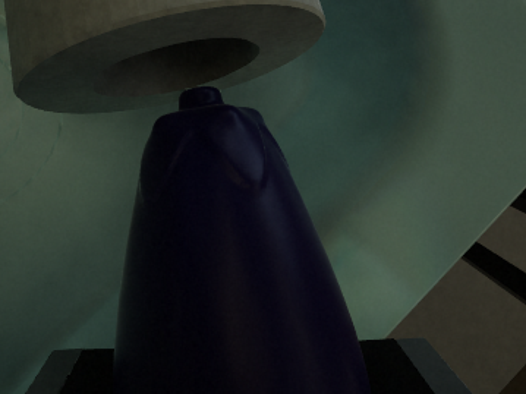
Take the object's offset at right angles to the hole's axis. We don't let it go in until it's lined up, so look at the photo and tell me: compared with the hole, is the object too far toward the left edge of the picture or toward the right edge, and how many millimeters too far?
Toward the right edge, 2.9 mm

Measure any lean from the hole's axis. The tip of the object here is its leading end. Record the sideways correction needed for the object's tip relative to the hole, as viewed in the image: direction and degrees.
Left, 5°

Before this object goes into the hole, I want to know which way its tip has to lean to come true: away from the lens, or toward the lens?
Away from the lens
